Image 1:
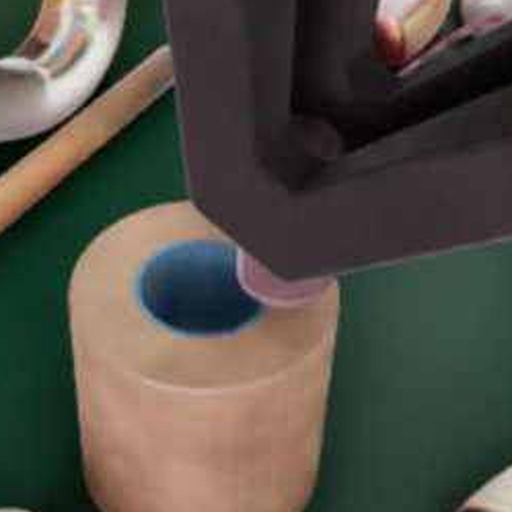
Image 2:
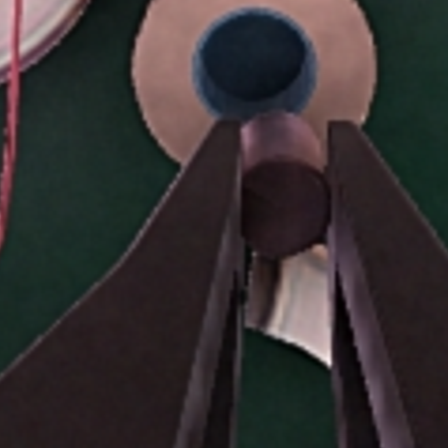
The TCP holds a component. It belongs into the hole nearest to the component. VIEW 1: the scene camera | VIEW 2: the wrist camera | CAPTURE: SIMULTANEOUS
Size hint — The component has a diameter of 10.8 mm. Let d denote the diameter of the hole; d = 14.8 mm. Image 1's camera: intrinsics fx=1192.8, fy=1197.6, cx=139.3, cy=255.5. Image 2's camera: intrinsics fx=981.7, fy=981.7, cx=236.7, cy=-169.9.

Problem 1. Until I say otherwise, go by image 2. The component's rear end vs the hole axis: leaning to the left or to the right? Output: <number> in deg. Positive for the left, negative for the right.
0

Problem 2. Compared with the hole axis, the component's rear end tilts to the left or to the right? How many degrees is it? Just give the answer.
0°

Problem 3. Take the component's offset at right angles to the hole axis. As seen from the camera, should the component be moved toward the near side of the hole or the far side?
near

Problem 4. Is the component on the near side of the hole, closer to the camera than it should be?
No

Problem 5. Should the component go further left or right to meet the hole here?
left

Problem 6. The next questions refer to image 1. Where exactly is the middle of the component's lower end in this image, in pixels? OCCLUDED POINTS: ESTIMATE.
[285, 278]

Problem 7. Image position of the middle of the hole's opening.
[203, 286]

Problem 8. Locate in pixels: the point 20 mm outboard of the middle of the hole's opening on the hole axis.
[205, 150]

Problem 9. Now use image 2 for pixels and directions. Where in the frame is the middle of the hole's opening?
[254, 69]

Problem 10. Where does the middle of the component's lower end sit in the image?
[276, 152]

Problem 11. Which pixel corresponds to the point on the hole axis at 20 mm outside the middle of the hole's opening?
[257, 117]

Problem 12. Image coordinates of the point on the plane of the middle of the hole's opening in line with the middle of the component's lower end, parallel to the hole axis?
[275, 140]

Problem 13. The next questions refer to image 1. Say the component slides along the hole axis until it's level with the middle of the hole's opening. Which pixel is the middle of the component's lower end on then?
[282, 306]

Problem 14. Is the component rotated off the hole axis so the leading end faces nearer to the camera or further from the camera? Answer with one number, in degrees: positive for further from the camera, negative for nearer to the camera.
-1
